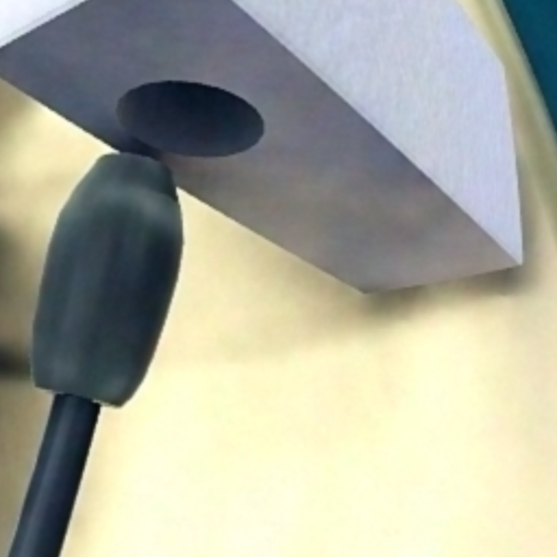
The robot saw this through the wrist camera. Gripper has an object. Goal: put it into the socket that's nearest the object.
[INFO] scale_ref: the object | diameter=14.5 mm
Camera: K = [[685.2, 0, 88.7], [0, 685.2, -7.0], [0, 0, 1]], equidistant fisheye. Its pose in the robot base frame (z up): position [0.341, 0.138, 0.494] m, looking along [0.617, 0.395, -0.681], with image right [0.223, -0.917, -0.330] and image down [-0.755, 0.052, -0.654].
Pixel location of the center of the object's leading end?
(134, 170)
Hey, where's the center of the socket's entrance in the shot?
(189, 122)
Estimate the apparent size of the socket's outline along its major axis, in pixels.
149
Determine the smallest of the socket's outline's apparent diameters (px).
73
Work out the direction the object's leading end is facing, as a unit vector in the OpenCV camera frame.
[0.23, -0.77, 0.60]
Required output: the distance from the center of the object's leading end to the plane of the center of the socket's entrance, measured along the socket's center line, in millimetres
1.7
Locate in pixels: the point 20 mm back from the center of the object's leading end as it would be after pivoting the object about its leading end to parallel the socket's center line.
(96, 336)
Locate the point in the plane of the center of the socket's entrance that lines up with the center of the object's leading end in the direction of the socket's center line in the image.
(137, 157)
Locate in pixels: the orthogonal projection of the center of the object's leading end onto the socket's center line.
(187, 137)
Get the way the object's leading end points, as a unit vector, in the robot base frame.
[1.00, -0.01, 0.02]
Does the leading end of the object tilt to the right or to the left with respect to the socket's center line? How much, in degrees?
0 deg
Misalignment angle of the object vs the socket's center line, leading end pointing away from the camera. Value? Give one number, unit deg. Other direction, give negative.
-1
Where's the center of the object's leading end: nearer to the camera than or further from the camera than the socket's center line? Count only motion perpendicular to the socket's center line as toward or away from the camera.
Further
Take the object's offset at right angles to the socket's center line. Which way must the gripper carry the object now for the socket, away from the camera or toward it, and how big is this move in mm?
Toward the camera, 10.5 mm.
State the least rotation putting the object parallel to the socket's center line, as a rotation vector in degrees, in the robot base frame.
[0, 1, 1]
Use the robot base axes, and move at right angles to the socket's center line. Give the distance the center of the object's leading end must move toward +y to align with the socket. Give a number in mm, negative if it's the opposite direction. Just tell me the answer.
-8.2
